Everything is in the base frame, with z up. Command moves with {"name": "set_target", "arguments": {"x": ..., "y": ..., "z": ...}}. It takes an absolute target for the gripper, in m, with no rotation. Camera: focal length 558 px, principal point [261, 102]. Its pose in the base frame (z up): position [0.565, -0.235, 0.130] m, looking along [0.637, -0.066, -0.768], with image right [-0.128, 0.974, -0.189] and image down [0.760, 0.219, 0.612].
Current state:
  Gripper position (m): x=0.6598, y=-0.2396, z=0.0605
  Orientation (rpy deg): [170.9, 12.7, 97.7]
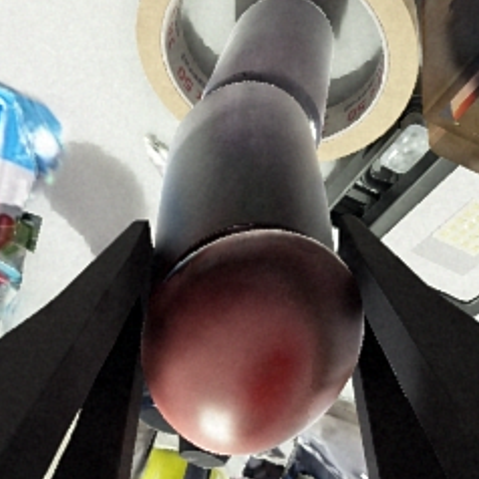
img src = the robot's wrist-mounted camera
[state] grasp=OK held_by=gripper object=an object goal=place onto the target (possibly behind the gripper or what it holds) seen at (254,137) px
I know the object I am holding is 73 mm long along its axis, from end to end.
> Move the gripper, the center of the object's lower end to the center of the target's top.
{"name": "set_target", "arguments": {"x": 0.6650, "y": -0.2384, "z": 0.0431}}
